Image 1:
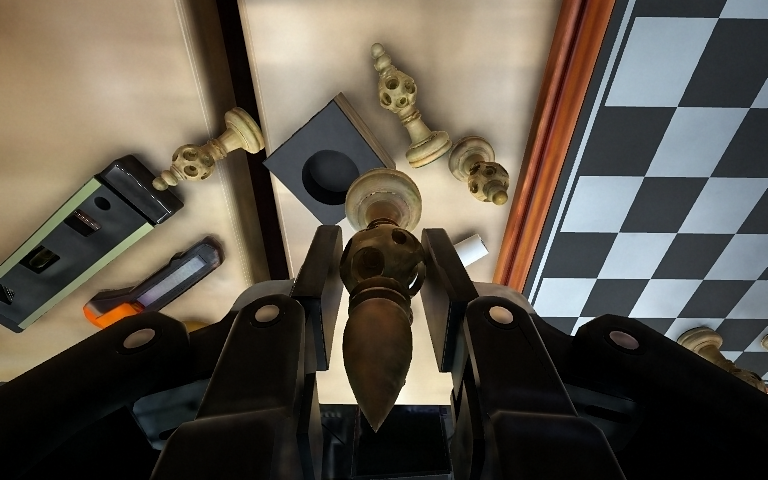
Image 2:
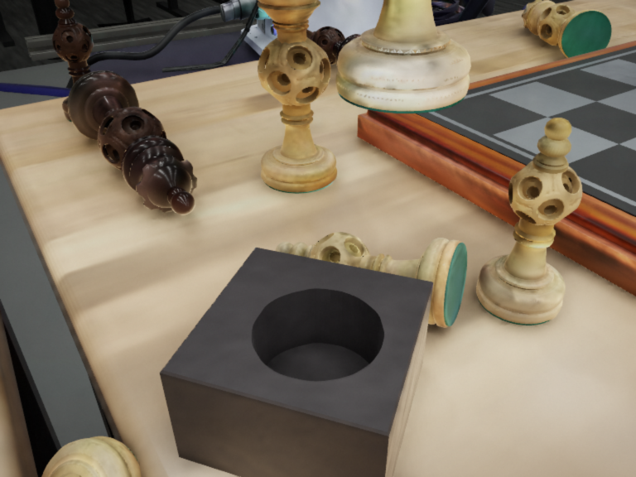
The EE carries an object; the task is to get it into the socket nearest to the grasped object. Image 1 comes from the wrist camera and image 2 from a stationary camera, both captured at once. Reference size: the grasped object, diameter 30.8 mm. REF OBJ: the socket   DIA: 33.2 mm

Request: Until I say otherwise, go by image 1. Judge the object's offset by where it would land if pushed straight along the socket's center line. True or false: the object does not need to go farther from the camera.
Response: False

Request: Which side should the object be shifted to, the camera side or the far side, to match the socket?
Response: The far side, 17.0 mm.

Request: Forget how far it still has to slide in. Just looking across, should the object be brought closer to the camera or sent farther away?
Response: farther away

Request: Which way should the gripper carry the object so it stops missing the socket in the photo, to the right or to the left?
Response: It should carry it to the left.
